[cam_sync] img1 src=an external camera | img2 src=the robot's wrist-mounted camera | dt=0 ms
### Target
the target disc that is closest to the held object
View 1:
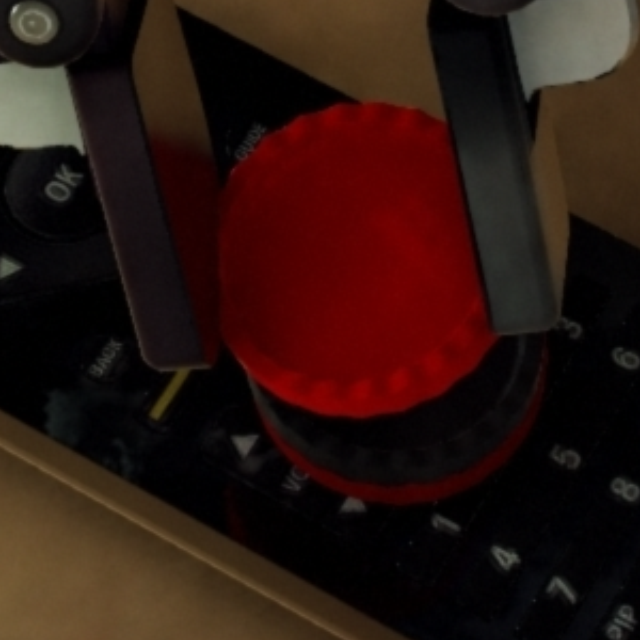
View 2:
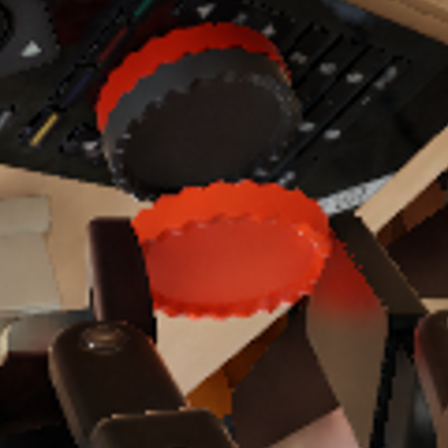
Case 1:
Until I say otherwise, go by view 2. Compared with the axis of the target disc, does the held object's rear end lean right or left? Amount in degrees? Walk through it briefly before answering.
Leading end at (224, 237)
10 mm back along its center line: (230, 295)
If it were straight, that would be at (245, 291)
The difference has a component of 15.3 px left
At about 6.68 px/mm, that's 15.3 / 6.68 = 2.3 mm
Its rear end leans asin(2.3 / 10) = 13° that way, so its leading end points right
So: Left, 13°
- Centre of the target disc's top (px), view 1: (394, 327)
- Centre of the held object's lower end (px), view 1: (367, 269)
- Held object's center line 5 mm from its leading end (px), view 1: (357, 253)
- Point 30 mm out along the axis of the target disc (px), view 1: (399, 209)
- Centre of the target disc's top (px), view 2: (208, 144)
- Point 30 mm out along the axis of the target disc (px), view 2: (271, 297)
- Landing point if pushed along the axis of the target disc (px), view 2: (189, 152)
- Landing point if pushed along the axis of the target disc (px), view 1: (365, 335)
